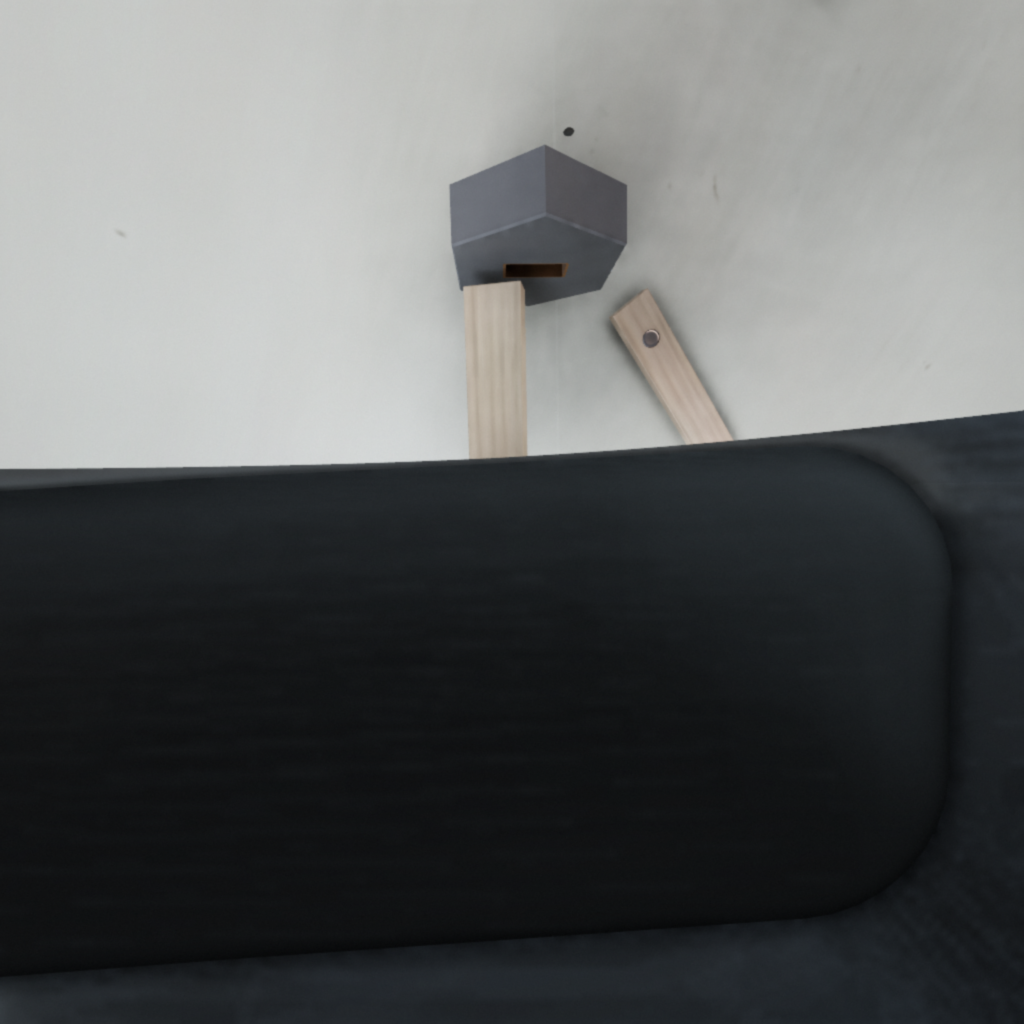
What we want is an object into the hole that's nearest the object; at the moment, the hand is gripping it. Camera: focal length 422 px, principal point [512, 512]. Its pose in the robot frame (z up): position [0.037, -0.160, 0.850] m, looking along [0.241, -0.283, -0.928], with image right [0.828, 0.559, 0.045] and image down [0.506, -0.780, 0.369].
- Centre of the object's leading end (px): [494, 287]
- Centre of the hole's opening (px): [535, 270]
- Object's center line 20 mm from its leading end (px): [496, 357]
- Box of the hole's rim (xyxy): [505, 264, 566, 277]
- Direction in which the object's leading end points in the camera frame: [-0.02, -0.99, -0.14]
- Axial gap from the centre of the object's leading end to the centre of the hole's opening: 6.3 mm
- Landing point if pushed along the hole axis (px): [493, 265]
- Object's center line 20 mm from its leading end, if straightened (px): [496, 357]
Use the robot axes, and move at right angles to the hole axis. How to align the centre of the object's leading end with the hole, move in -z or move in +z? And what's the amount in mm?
-z, 3.5 mm
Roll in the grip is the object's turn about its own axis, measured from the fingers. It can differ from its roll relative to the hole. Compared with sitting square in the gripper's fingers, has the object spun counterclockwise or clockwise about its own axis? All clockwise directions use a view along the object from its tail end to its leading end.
Counterclockwise
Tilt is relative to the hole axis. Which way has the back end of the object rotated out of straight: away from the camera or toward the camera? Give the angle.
Away from the camera, 3.0°
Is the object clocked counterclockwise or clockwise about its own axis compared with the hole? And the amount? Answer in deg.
Counterclockwise, 14.0°
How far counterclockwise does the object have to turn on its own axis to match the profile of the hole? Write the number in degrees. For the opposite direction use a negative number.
-14.0
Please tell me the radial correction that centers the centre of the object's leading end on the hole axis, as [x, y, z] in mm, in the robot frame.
[10.9, 6.3, -3.5]
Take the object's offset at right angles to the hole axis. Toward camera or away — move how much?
4.3 mm away from the camera.
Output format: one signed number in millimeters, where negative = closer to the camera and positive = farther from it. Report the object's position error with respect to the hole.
-4.3
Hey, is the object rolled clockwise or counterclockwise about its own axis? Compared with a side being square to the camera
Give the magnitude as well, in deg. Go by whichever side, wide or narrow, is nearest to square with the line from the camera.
Counterclockwise, 13.4°
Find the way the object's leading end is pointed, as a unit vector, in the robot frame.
[-0.55, 0.80, -0.24]
